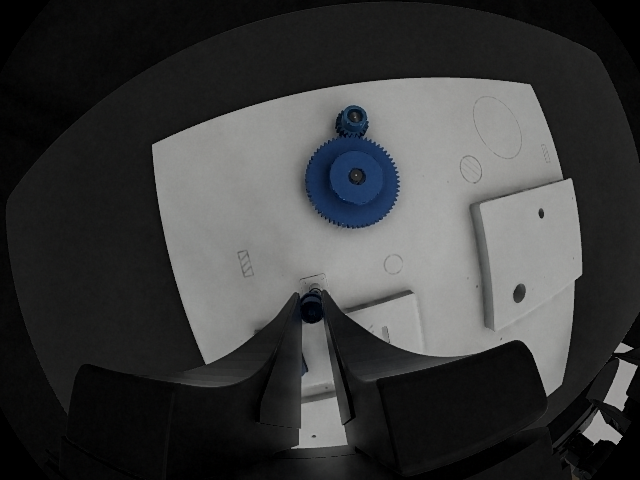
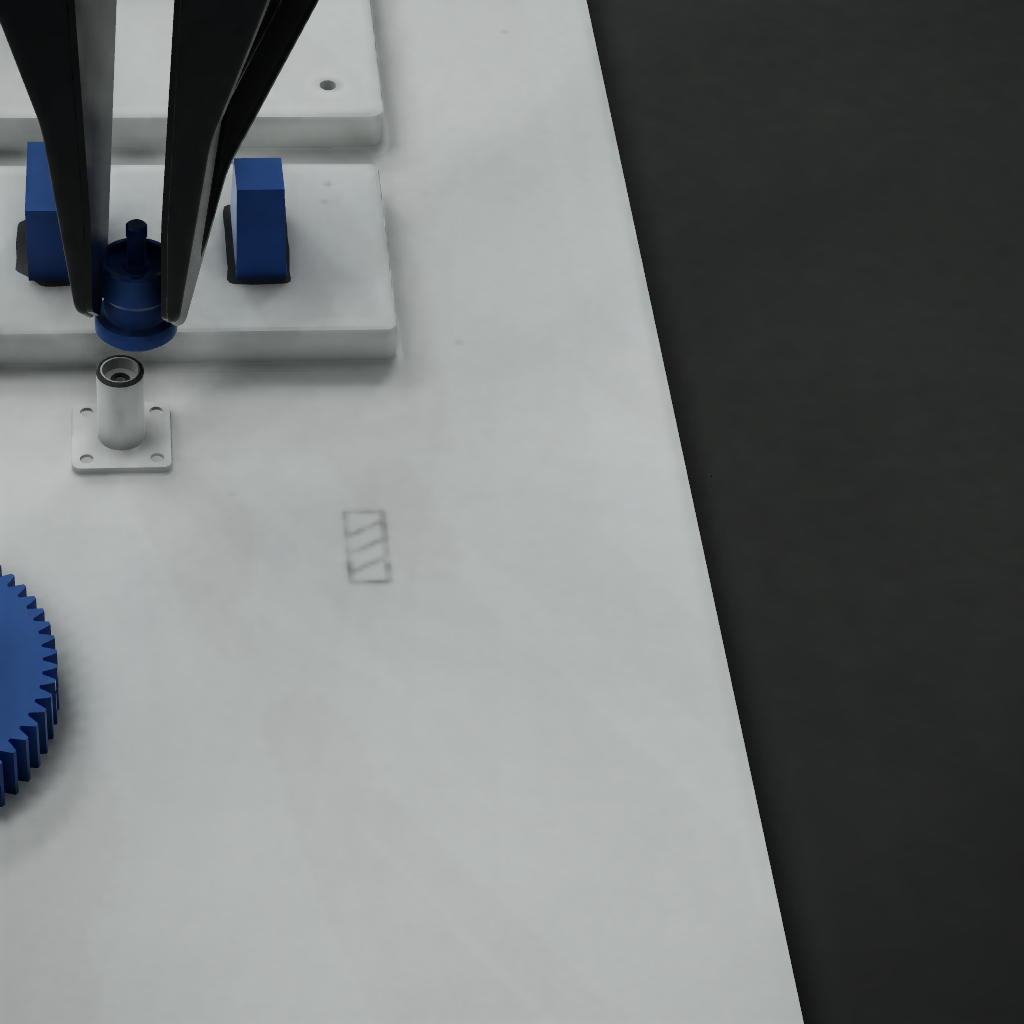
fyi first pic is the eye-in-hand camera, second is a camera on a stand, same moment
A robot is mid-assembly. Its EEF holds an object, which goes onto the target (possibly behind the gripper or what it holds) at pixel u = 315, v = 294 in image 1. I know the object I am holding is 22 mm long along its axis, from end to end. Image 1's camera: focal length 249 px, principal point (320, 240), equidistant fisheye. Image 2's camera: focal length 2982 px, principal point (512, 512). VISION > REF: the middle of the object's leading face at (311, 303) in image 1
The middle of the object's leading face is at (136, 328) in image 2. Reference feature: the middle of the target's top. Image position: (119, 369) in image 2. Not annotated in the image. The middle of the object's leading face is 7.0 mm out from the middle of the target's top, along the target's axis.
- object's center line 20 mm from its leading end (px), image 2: (136, 234)
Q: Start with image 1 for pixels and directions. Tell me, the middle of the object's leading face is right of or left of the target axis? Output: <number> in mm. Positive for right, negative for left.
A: -2.2
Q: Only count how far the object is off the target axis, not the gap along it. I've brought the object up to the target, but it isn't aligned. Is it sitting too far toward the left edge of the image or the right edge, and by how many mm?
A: The left edge, 2.2 mm
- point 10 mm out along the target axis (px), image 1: (315, 299)
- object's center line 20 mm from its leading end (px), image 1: (311, 316)
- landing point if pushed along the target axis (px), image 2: (136, 359)
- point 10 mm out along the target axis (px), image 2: (118, 325)
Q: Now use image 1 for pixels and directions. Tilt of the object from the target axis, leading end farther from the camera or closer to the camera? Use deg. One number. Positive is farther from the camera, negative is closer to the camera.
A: -4
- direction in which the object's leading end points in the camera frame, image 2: [-0.08, 0.76, 0.64]
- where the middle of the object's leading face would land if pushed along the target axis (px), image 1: (311, 300)
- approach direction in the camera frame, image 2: [-0.07, 0.72, 0.69]
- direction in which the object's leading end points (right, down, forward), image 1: [-0.03, -0.09, 1.00]
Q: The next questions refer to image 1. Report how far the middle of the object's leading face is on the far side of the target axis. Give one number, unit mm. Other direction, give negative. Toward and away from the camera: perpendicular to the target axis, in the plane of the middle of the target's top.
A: 3.4
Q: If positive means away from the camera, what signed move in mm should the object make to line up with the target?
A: -3.4 mm
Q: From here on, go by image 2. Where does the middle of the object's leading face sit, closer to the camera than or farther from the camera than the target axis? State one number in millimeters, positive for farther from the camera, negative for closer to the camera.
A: 2.7
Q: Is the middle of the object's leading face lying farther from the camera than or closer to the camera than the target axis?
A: farther
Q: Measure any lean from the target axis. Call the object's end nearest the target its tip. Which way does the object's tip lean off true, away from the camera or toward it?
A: Toward
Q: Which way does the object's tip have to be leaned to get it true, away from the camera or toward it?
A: Away
